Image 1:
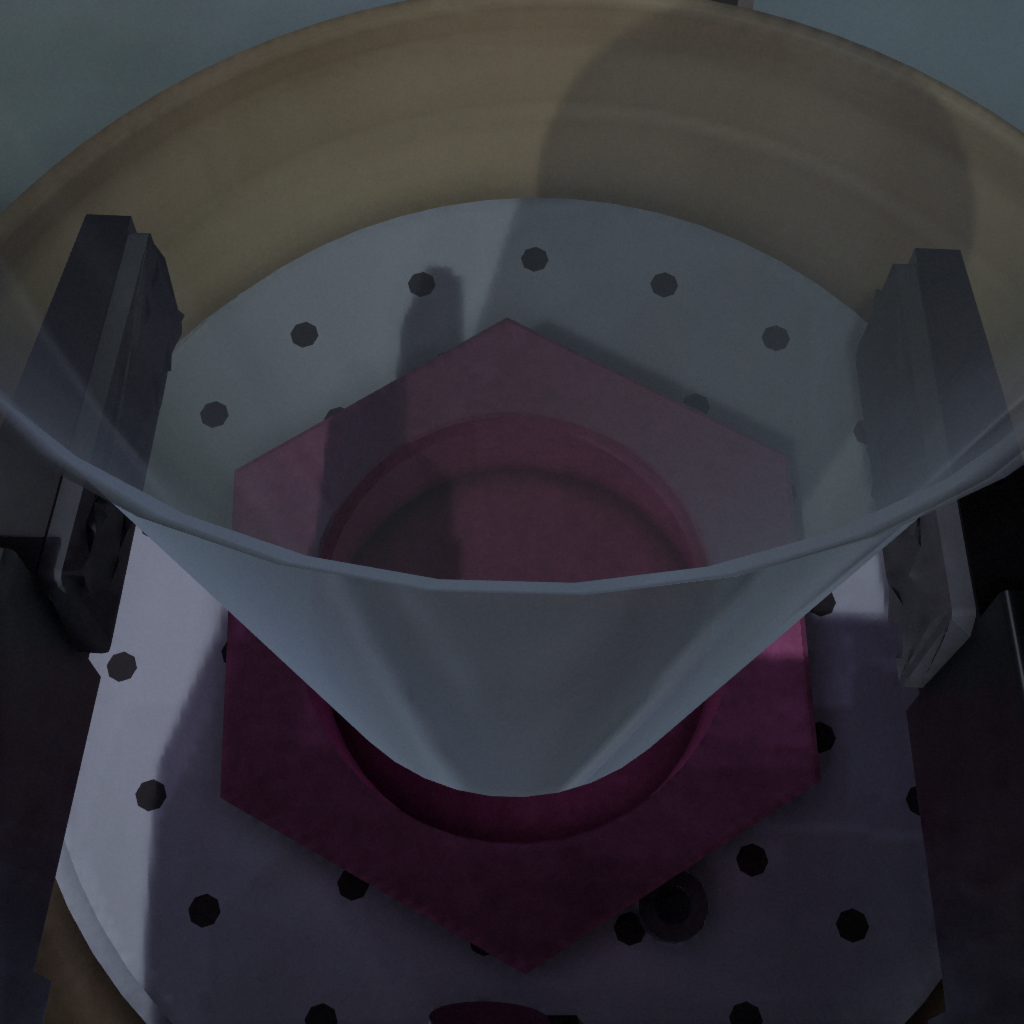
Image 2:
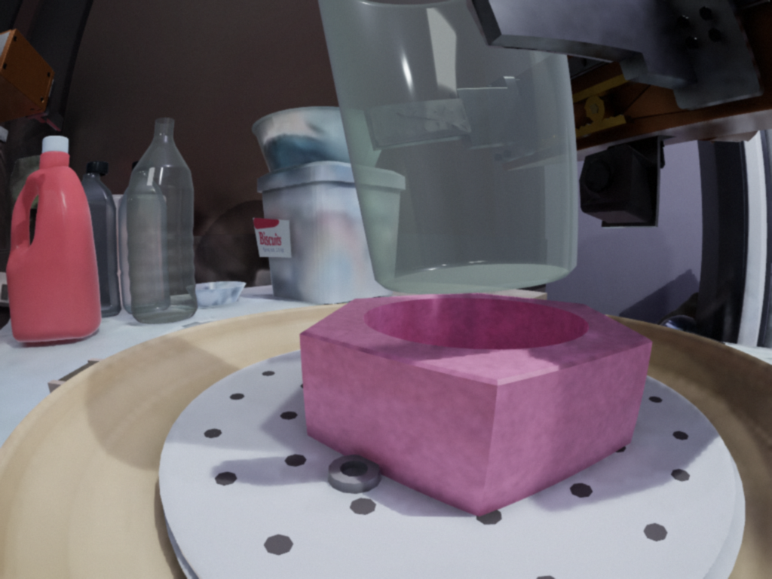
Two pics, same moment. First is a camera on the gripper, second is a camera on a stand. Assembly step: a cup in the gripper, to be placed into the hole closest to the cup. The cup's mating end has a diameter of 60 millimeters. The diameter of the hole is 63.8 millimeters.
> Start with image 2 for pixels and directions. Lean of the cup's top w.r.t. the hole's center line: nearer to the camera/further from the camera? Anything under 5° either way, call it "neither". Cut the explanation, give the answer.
neither
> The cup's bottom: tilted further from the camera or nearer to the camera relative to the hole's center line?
Further
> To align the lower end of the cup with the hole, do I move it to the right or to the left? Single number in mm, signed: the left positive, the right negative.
-0.5
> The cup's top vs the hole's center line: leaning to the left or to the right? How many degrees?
6° left
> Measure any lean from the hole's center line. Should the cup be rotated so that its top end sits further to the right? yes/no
yes
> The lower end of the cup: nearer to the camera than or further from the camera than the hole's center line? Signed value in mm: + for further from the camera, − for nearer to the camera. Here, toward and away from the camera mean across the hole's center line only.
-0.4
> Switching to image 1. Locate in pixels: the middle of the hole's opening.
(515, 618)
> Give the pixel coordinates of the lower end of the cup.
(513, 596)
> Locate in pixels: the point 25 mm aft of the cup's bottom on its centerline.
(514, 526)
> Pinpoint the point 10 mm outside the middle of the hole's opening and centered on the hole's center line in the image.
(514, 602)
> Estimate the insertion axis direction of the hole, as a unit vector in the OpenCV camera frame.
[0.01, 0.30, 0.95]
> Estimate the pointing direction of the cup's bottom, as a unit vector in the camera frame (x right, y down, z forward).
[0.00, 0.40, 0.92]
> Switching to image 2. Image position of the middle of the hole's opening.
(476, 316)
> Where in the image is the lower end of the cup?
(476, 276)
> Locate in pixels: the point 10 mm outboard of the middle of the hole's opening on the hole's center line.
(477, 281)
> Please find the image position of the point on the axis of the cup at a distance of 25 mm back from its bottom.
(467, 186)
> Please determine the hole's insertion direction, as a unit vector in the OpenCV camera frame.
[0.00, 0.99, 0.14]
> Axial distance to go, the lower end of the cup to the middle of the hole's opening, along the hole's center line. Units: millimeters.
11.4 mm
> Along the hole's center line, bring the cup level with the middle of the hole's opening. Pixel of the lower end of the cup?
(474, 316)
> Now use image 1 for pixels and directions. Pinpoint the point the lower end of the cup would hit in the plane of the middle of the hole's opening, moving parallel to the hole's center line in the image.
(514, 614)
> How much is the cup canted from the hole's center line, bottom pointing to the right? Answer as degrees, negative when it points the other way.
-1
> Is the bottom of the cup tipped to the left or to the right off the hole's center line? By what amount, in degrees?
1° left
